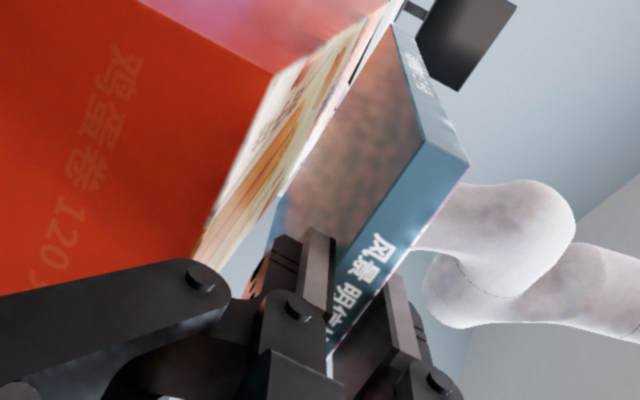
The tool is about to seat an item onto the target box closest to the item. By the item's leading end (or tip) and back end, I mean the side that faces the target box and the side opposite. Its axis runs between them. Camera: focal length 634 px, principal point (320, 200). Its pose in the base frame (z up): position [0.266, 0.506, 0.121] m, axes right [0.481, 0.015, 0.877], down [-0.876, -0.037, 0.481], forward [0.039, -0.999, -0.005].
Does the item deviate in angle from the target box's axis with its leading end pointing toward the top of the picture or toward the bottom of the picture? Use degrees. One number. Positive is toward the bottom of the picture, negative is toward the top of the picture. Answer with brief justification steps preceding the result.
Leading end at (320, 185)
10 mm back along its center line: (346, 199)
If it were straight, that would be at (347, 199)
The difference has a component of 0.5 px toward the bottom of the picture
At about 2.98 px/mm, that's 0.5 / 2.98 = 0.2 mm
Its back end leans asin(0.2 / 10) = 1° that way, so its leading end points toward the top of the picture
Answer: -1
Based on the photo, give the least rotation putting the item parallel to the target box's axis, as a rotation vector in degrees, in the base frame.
[-10, 0, 0]
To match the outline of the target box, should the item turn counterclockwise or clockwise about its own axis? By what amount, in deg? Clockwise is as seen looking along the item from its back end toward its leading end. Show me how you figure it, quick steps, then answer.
Across its leading end, its midline runs from (253, 289) to (401, 60)
Matched to the target box, that would run from (253, 288) to (401, 61)
So it's rolled about 1° clockwise
Answer: 1° counterclockwise
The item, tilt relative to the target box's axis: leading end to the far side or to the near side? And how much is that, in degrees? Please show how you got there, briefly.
If it were straight, the item would be seen about 89° from end-on
It's seen about 99° from end-on
Its back end leans 99 - 89 = 10° to the far side, so its leading end points to the near side
Answer: 10° to the near side
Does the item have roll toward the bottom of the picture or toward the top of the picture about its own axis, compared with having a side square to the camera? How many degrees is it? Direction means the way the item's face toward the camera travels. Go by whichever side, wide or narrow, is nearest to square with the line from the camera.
21° down
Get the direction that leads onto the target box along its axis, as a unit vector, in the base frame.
[0.00, 0.00, -1.00]
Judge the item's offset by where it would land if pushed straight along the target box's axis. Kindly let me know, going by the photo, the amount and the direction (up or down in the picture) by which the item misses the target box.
Down, 15.3 mm
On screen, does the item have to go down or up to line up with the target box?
Up
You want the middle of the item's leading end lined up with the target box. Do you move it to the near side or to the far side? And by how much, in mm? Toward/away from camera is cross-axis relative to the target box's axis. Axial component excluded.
Unclear from this view: probably between 14.0 mm to the far side and 33.0 mm to the far side. I'd look again from closer, or from another side.
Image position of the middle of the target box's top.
(306, 127)
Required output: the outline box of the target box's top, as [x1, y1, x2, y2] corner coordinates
[127, 0, 390, 395]
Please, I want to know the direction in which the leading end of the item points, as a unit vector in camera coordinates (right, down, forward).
[-0.86, -0.48, -0.17]
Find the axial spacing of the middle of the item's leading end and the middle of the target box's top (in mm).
15.8
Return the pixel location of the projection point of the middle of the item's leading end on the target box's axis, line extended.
(342, 148)
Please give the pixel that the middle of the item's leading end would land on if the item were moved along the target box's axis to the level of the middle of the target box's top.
(279, 162)
